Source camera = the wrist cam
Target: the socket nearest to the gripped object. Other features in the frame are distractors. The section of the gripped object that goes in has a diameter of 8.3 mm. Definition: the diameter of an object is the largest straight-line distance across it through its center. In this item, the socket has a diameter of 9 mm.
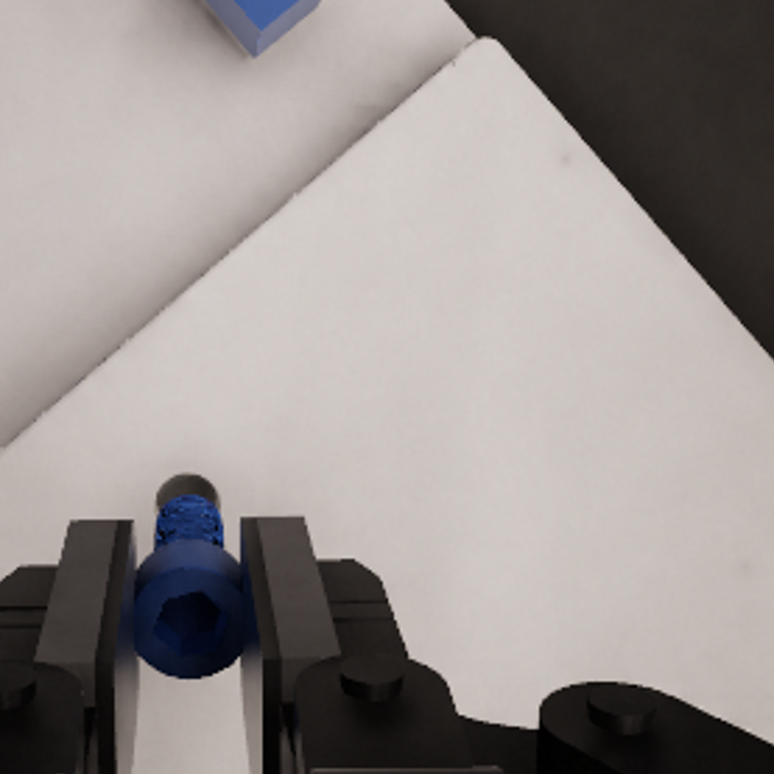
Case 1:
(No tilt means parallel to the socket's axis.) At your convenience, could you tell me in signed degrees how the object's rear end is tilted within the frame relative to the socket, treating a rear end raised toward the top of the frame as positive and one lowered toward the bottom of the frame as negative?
-16°
